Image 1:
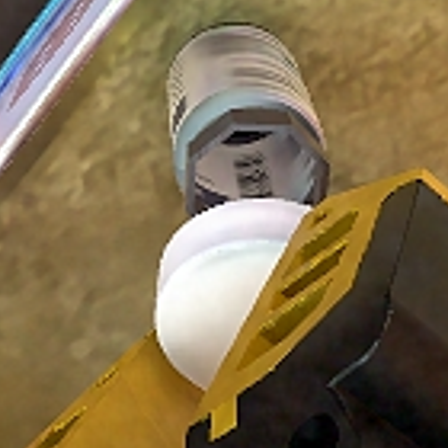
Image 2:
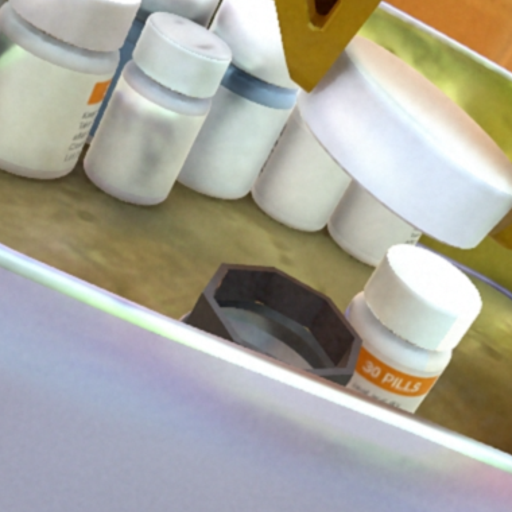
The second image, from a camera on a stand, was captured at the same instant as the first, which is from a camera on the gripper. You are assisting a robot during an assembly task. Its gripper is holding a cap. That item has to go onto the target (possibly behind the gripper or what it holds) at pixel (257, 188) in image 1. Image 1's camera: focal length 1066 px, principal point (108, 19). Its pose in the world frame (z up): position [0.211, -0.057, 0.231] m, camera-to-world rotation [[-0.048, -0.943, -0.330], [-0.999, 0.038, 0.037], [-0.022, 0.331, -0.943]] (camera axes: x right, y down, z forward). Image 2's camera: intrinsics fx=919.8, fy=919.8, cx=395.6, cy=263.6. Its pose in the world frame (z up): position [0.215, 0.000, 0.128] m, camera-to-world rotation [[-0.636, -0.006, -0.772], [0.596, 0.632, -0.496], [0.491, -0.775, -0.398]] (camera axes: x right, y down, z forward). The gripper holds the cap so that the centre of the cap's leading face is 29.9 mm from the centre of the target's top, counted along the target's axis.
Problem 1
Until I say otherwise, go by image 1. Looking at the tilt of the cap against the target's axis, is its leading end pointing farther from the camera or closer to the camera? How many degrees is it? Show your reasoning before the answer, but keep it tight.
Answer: If it were straight, the cap would be seen about 34° from end-on
It's seen about 42° from end-on
Its tail end leans 42 - 34 = 8° farther from the camera, so its leading end points closer to the camera
So: Closer, 8°
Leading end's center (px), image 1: (264, 280)
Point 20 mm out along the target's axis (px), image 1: (270, 246)
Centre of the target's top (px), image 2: (286, 316)
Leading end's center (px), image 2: (388, 168)
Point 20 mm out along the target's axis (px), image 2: (346, 214)
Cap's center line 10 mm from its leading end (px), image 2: (434, 115)
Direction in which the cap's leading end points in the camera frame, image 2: [-0.64, 0.70, 0.32]
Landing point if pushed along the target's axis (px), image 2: (294, 326)
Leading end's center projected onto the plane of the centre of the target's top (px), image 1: (245, 189)
